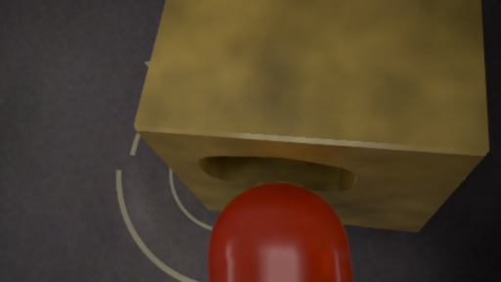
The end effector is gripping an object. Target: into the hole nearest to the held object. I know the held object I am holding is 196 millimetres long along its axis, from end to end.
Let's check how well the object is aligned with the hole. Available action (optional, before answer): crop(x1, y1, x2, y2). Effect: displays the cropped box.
crop(170, 22, 430, 282)
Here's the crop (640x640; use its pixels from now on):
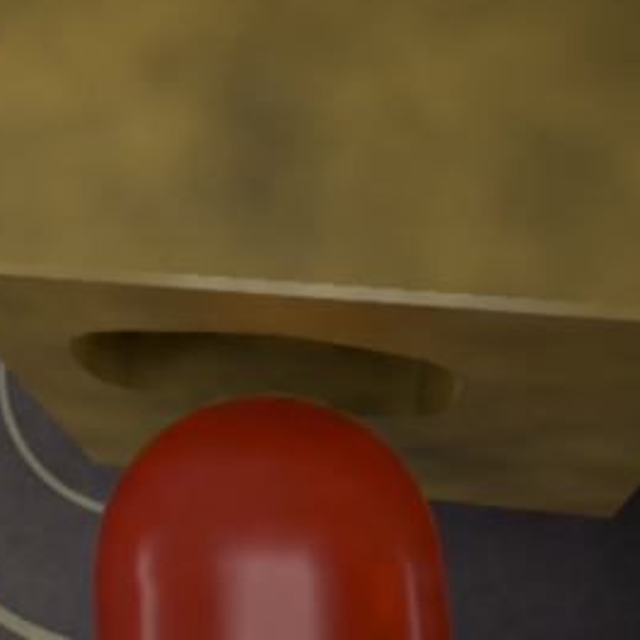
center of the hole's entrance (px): (261, 374)
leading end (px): (252, 399)
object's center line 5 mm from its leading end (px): (259, 483)
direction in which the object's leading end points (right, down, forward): [-0.06, -0.94, 0.35]
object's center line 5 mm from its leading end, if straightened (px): (241, 482)
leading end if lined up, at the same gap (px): (258, 397)
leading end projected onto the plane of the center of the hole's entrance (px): (255, 376)

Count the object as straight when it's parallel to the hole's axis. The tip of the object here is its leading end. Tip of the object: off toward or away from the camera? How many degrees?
Toward, 1.6°

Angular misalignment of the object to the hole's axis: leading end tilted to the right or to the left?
left
